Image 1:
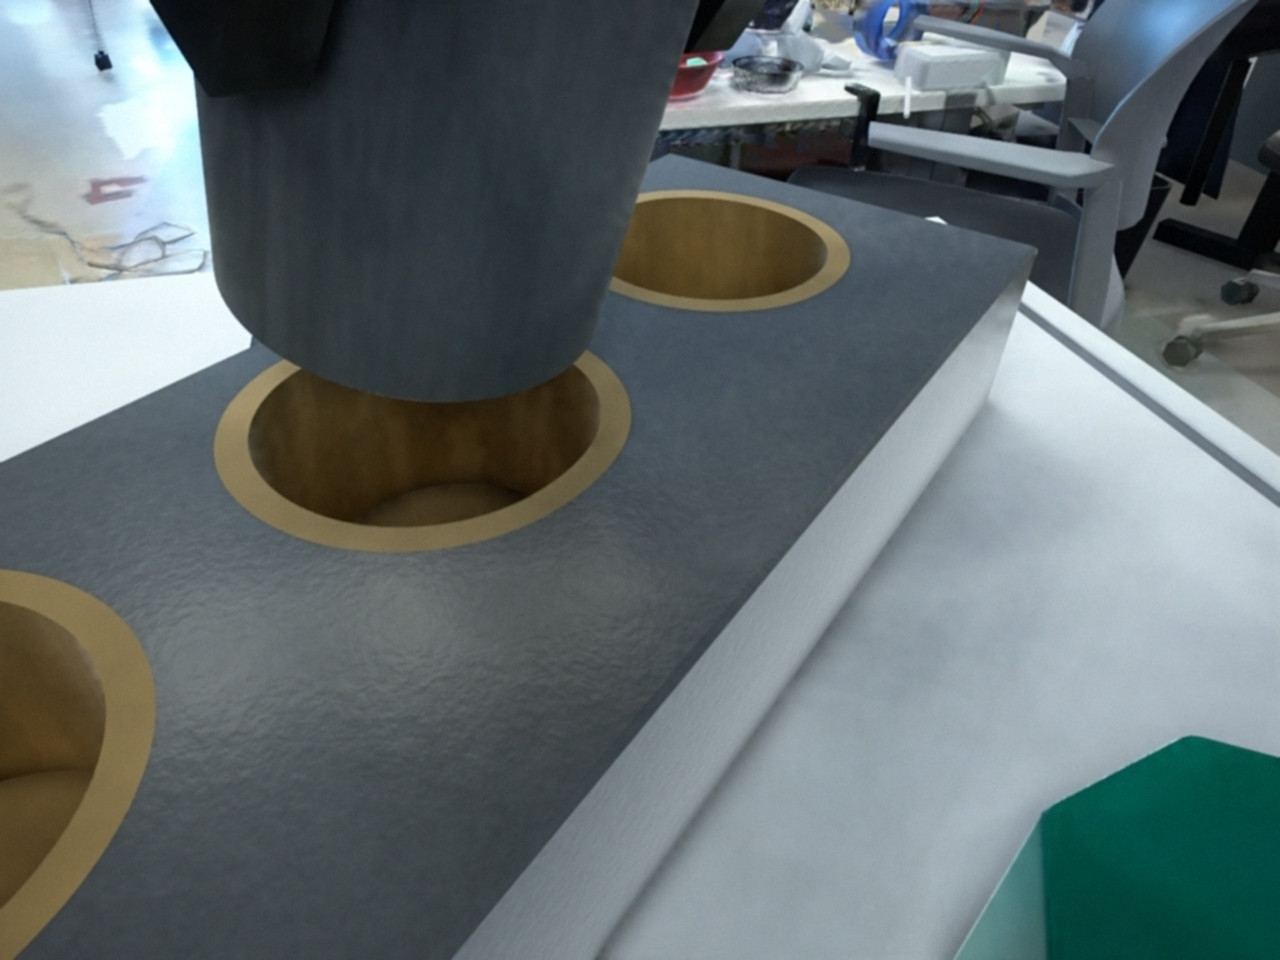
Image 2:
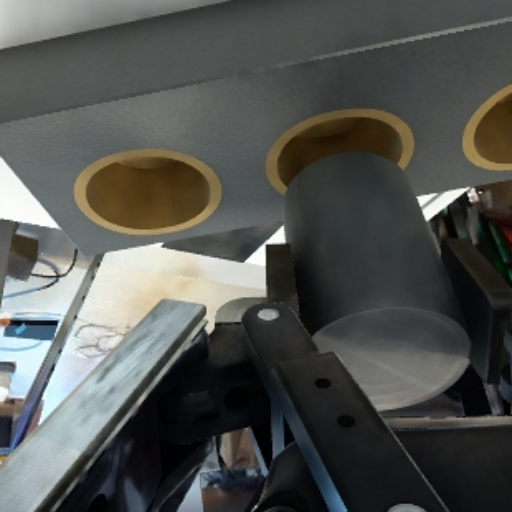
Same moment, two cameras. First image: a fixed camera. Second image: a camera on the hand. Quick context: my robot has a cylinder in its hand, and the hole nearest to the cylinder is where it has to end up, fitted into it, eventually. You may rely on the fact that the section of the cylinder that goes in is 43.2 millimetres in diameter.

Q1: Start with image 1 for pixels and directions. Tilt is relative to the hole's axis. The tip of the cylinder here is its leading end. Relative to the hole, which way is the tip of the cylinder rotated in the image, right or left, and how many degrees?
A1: Left, 11 degrees

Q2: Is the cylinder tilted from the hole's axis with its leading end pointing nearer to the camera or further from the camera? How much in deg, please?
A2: further, 11°

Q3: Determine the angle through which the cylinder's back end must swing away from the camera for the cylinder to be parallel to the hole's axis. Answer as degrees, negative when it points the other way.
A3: +11
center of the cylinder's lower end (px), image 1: (418, 280)
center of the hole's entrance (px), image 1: (428, 411)
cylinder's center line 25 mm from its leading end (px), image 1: (441, 65)
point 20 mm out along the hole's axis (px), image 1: (407, 267)
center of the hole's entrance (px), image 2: (339, 160)
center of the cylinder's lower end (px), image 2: (347, 203)
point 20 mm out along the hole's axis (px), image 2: (350, 208)
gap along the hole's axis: 1.83 cm
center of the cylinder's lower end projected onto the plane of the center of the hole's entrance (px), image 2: (337, 160)
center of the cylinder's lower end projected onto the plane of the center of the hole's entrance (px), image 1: (436, 410)
